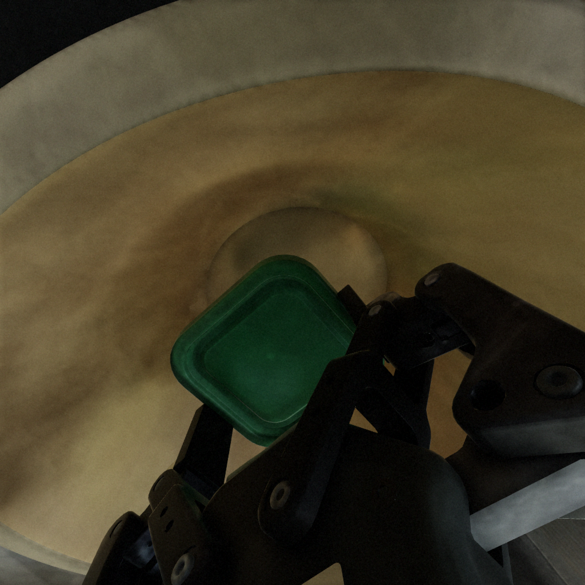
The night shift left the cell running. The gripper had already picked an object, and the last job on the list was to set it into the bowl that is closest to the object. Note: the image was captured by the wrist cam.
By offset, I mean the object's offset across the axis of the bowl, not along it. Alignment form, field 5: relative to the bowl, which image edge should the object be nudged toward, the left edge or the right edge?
Right edge
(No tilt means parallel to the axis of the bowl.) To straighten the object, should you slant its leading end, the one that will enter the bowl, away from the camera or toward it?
toward
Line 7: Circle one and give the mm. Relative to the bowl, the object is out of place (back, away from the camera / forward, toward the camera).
Forward, toward the camera, 30 mm
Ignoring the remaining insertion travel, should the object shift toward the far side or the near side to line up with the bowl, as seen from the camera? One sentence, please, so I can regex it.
It should shift toward the far side.
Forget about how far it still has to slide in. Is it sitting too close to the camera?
Yes
